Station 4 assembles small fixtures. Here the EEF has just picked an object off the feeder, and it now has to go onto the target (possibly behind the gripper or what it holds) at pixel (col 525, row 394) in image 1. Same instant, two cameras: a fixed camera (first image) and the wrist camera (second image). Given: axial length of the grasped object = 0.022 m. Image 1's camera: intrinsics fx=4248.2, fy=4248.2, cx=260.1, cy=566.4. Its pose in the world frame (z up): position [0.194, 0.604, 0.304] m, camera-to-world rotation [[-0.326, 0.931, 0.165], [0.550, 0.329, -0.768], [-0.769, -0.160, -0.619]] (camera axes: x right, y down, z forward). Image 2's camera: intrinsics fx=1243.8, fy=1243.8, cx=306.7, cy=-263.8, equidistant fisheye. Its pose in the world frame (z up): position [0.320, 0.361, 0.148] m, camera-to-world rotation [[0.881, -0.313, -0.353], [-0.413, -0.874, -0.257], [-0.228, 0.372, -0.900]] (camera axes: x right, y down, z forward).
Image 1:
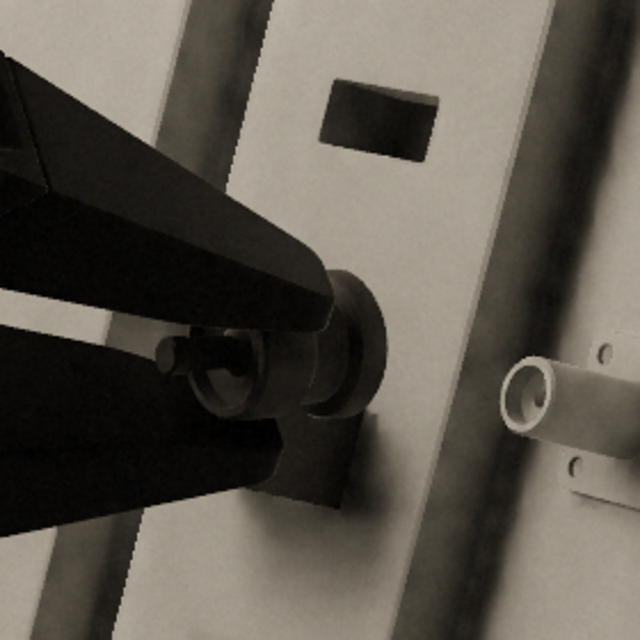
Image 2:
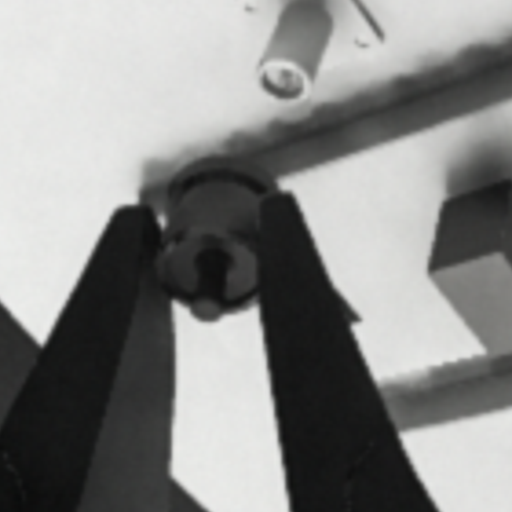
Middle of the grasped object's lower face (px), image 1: (342, 343)
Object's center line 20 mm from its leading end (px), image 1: (182, 355)
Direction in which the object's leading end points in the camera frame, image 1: [0.78, -0.09, 0.61]
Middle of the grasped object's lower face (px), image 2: (226, 201)
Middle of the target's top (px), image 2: (282, 82)
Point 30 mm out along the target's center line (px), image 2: (222, 228)
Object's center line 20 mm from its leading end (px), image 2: (208, 300)
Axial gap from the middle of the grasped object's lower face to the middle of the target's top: 25.6 mm
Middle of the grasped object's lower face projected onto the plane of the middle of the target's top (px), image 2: (277, 80)
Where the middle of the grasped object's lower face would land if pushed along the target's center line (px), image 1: (530, 390)
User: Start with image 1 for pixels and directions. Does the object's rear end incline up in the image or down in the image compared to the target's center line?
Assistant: Down
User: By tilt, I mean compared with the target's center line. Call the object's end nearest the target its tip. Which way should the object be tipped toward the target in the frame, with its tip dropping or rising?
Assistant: dropping
